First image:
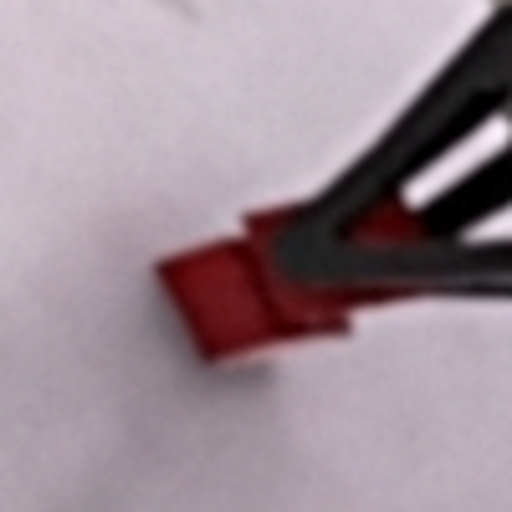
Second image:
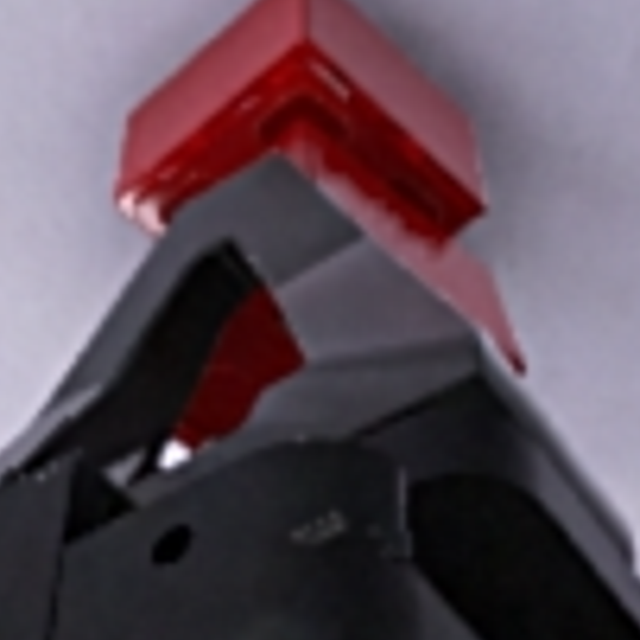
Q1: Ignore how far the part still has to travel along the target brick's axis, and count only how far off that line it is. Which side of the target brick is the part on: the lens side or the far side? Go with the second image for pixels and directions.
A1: the far side
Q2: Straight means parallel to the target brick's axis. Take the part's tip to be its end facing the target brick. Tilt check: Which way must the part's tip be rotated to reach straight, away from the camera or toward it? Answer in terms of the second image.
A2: The tip must be rotated 3° toward the camera.
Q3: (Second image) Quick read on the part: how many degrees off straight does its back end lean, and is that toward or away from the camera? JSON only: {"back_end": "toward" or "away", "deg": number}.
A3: {"back_end": "toward", "deg": 3}
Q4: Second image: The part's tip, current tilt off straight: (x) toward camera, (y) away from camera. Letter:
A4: y
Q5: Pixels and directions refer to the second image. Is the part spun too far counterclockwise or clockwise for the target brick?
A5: Counterclockwise
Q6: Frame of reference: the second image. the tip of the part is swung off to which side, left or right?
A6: left
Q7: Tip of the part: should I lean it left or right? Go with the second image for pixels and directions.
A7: Right.
